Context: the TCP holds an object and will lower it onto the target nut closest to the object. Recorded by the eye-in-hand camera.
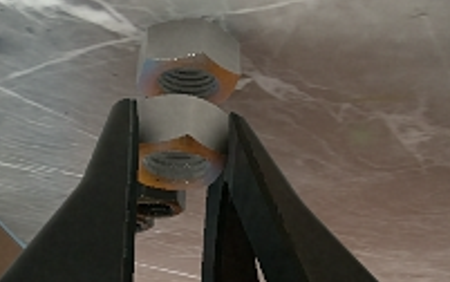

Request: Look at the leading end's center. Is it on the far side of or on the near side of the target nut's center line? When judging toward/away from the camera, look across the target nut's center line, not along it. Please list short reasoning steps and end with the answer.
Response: Leading end at (177, 121), target nut at (186, 86)
Gap along the axis ≈ 11.1 mm
Pushed straight on, it lands at (178, 80)
Its miss has a component of 5.2 px to the near side
Scale that way ≈ 2.15 px/mm
Offset = 5.2 / 2.15 = 2.4 mm
=> Near side
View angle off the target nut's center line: 59 degrees
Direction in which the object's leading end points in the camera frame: [0.02, -0.84, 0.55]
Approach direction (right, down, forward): [0.01, -0.87, 0.49]
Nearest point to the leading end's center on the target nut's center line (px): (185, 126)
